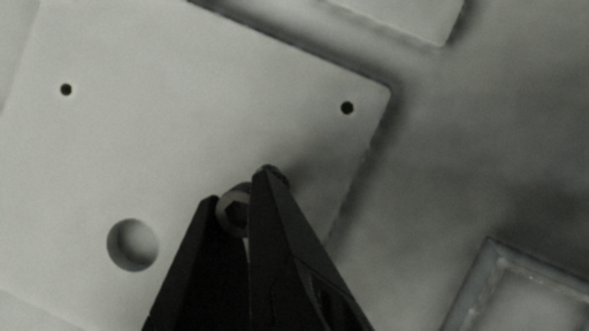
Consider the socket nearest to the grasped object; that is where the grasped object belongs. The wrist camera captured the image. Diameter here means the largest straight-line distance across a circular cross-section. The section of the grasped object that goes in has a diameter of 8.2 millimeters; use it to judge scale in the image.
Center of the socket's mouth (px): [268, 179]
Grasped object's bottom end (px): [276, 184]
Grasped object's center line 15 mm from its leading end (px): [257, 199]
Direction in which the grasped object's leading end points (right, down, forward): [0.31, -0.24, 0.92]
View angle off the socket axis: 13 degrees
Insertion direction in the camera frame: [0.14, -0.12, 0.98]
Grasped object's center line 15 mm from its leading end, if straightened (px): [266, 192]
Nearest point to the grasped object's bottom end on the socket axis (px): [266, 180]
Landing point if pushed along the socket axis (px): [278, 182]
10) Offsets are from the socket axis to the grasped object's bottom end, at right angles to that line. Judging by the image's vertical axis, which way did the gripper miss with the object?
Down
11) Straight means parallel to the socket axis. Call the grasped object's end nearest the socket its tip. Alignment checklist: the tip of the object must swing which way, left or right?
left
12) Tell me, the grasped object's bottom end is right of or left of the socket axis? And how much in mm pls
3 mm right
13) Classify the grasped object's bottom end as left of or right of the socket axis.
Right
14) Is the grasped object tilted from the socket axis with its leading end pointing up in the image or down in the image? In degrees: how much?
7 degrees up
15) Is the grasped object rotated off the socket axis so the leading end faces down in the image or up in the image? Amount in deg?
7 degrees up
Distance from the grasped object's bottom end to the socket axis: 3 mm
